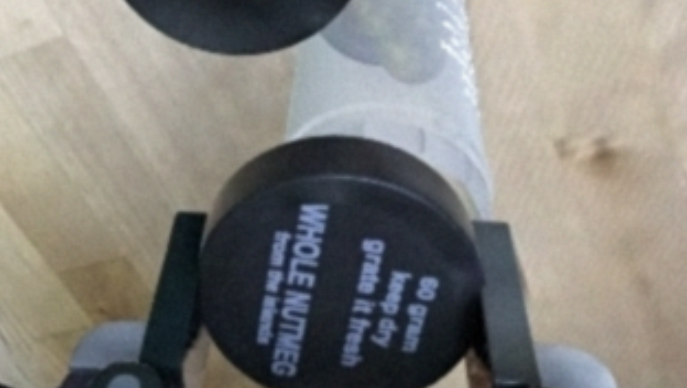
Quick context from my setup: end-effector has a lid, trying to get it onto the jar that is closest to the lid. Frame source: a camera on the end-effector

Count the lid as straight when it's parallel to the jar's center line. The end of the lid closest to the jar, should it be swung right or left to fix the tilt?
It should be swung right.
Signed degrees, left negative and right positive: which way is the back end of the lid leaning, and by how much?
+3.1°
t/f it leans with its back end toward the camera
true
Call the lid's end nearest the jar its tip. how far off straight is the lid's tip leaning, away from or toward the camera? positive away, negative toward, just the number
+9.2°
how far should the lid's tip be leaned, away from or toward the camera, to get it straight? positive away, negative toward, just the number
-9.2°
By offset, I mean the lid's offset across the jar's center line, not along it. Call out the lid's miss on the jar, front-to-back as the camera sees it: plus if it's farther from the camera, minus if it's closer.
-10.3 mm
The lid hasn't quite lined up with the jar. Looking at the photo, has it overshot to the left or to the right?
It has overshot to the left.
